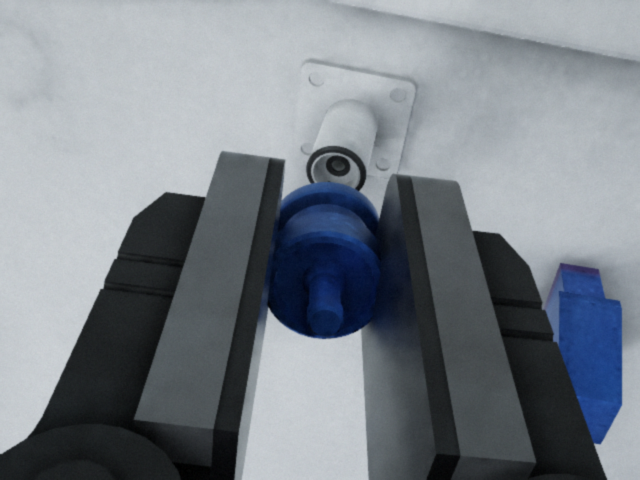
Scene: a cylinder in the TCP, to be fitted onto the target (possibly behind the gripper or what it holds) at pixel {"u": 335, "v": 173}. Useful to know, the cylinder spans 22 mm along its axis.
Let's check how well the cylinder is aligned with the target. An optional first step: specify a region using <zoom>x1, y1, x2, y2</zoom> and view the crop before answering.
<zoom>170, 60, 500, 390</zoom>
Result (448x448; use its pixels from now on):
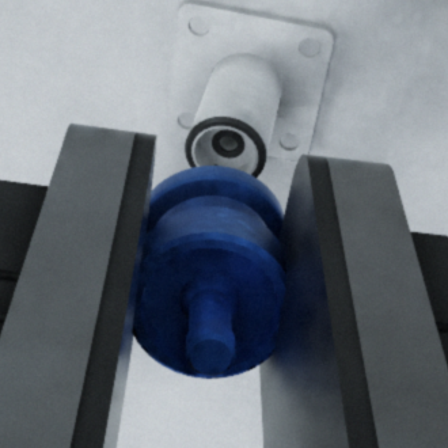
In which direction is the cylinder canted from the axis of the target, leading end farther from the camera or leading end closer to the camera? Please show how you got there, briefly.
Leading end at (209, 233)
20 mm back along its center line: (211, 341)
If it were straight, that would be at (165, 384)
The difference has a component of 46.3 px closer to the camera
At about 9.18 px/mm, that's 46.3 / 9.18 = 5.0 mm
Its back end leans asin(5.0 / 20) = 14° that way, so its leading end points farther from the camera
Final answer: farther
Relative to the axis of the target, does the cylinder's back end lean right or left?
right
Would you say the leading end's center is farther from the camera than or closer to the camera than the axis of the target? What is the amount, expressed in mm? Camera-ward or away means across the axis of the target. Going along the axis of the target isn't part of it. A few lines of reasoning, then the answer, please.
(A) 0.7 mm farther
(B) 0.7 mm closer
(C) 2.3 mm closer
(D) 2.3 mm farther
Leading end at (209, 233), target at (225, 154)
Gap along the axis ≈ 10.2 mm
Pushed straight on, it lands at (226, 175)
Its miss has a component of 19.1 px farther from the camera
Scale that way ≈ 8.16 px/mm
Offset = 19.1 / 8.16 = 2.3 mm
Final answer: D
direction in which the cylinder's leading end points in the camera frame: [0.00, -0.42, 0.91]
